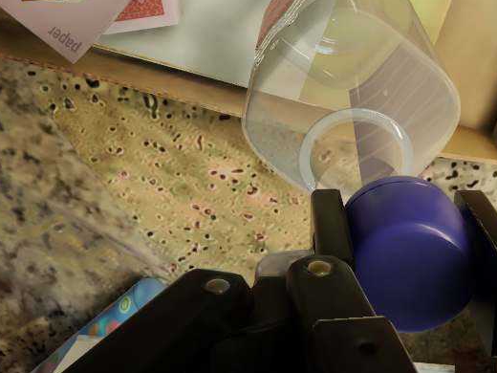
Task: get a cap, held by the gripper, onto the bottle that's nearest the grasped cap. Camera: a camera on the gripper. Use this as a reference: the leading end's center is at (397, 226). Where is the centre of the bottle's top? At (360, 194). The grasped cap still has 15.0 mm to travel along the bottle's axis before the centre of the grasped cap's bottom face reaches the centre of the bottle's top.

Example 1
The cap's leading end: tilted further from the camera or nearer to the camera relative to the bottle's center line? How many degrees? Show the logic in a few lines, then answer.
If it were straight, the cap would be seen about 34° from end-on
It's seen about 33° from end-on
Its tail end leans 34 - 33 = 1° nearer to the camera, so its leading end points further from the camera
Final answer: Further, 1°
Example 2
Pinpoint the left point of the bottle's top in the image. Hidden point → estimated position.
(316, 201)
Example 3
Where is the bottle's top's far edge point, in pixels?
(366, 231)
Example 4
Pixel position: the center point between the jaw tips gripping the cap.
(395, 225)
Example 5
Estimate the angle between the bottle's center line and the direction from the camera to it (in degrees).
31°
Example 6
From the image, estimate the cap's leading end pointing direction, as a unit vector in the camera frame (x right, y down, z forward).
[0.02, -0.35, 0.94]
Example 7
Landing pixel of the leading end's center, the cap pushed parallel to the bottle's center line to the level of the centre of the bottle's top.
(390, 194)
